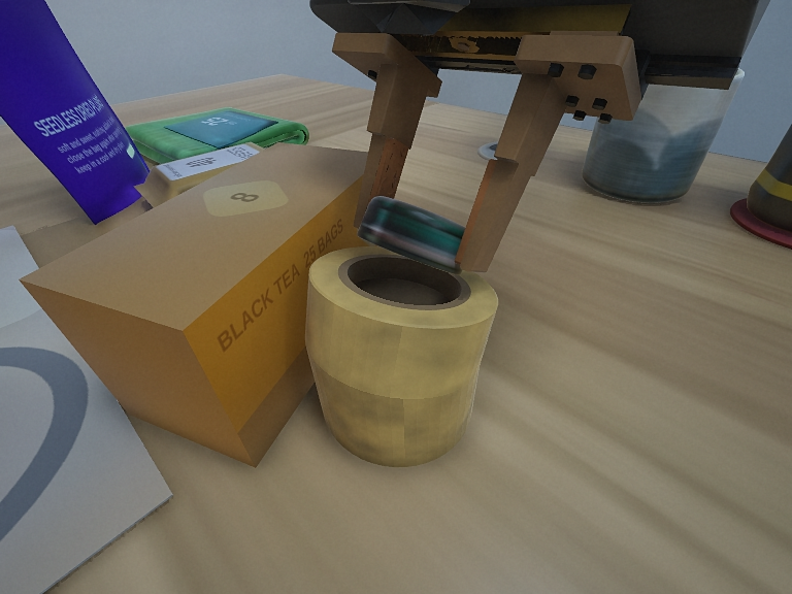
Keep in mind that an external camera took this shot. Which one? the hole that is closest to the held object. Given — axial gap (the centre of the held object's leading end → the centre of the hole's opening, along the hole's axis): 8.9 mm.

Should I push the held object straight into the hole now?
Not yet. Swing the held object's rear end 11 deg left and 17 deg towards the camera, pivoting on its leading end. Then slide it straight in.
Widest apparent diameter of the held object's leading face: 112 px
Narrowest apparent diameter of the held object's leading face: 4 px
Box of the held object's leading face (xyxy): [356, 235, 460, 276]
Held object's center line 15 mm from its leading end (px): [423, 217]
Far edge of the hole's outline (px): [408, 259]
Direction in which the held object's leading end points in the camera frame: [-0.36, 0.92, 0.15]
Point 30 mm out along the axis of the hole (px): [419, 199]
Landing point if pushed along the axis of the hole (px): [404, 277]
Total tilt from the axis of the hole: 20 deg
